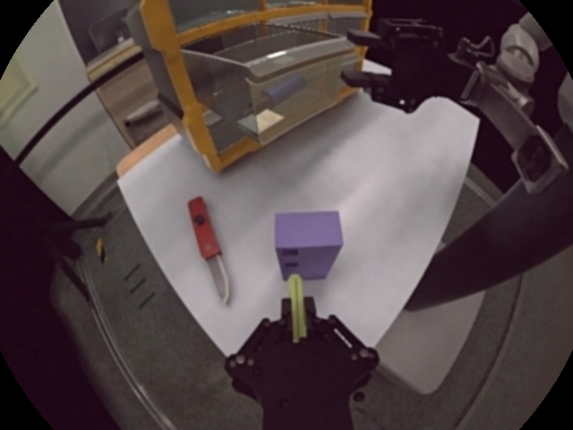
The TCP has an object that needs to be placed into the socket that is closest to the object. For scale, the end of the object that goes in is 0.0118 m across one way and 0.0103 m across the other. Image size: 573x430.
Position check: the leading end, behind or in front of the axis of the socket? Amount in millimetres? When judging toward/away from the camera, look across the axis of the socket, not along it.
Hard to tell from this view: somewhere between 5.0 mm in front and 8.0 mm behind. I'd look again from closer, or from another side.
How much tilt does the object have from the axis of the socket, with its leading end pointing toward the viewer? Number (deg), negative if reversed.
+1
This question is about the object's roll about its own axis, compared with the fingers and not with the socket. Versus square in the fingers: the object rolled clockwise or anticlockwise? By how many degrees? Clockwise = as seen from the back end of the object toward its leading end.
Can't tell exactly from this view: probably between 15° clockwise and 19° anticlockwise. I'd look again from closer, or from another side.
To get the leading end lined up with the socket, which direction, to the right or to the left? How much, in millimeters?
2.6 mm left
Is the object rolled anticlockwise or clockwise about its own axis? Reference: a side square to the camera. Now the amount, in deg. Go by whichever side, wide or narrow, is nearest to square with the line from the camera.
Hard to tell from this view: somewhere between 21° clockwise and 13° anticlockwise. A closer look or another angle would help.
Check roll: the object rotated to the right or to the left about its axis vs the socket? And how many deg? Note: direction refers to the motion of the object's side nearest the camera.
Hard to tell from this view: probably between 5° left and 29° right. I'd look again from closer, or from another side.
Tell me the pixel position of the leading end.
(294, 275)
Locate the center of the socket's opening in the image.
(290, 264)
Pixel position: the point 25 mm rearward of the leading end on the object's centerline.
(295, 304)
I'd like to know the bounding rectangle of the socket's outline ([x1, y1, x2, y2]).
[283, 262, 297, 267]
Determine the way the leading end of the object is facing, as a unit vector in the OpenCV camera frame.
[-0.04, -0.88, 0.48]
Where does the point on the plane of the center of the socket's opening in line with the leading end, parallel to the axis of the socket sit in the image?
(293, 264)
